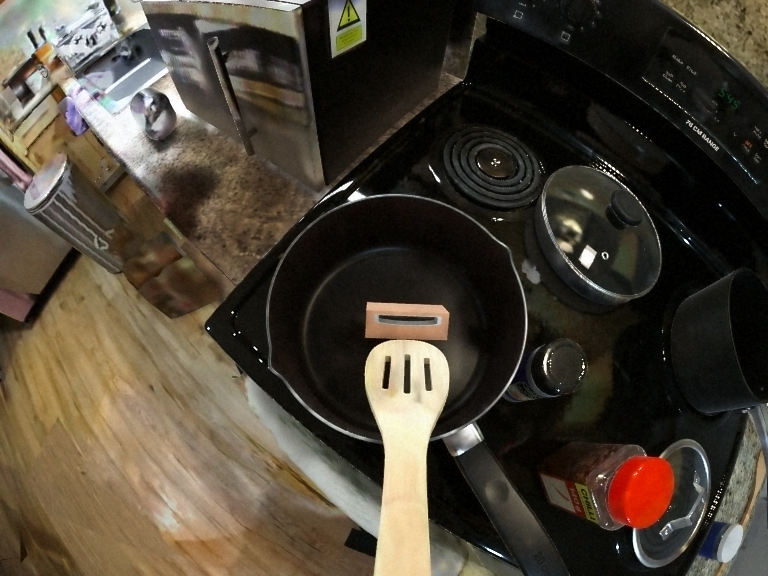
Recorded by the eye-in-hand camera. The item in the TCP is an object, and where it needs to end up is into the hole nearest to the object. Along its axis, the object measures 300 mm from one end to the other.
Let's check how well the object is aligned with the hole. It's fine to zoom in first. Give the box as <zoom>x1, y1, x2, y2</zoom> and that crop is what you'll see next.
<zoom>300, 270, 560, 530</zoom>
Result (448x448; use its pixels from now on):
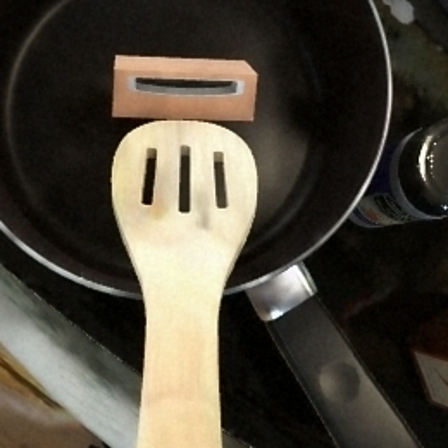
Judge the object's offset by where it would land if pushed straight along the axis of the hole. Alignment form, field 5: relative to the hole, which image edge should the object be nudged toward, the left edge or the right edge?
Right edge
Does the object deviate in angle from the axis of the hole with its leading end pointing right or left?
right
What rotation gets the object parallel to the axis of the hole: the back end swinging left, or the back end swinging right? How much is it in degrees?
9° right
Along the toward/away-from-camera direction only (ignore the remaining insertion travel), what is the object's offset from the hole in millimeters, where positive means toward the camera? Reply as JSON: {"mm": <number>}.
{"mm": -16.7}
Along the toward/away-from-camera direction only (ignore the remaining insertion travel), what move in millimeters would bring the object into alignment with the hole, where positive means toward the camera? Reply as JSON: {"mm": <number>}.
{"mm": 16.7}
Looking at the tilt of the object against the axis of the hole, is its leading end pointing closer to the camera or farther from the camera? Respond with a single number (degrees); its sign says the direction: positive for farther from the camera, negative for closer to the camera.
-9
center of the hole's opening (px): (186, 87)
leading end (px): (185, 124)
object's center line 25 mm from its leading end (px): (185, 153)
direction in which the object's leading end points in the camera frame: [0.07, -0.35, 0.93]
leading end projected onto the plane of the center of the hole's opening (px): (185, 124)
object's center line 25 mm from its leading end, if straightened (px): (191, 143)
